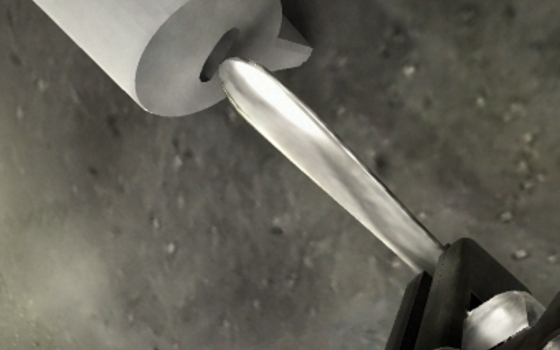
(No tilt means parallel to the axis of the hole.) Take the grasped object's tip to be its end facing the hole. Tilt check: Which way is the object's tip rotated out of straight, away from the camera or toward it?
The tip is rotated 2° away from the camera.

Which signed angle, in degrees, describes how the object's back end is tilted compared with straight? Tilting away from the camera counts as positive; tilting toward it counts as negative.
-2°

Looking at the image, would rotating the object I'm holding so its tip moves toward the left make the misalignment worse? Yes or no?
Yes

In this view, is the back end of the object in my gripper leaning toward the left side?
No

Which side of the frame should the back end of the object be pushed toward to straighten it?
Left

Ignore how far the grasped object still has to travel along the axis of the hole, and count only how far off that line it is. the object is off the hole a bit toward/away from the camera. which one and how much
away, 2.0 mm

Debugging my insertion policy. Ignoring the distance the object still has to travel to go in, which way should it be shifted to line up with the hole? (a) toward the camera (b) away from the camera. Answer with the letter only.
a
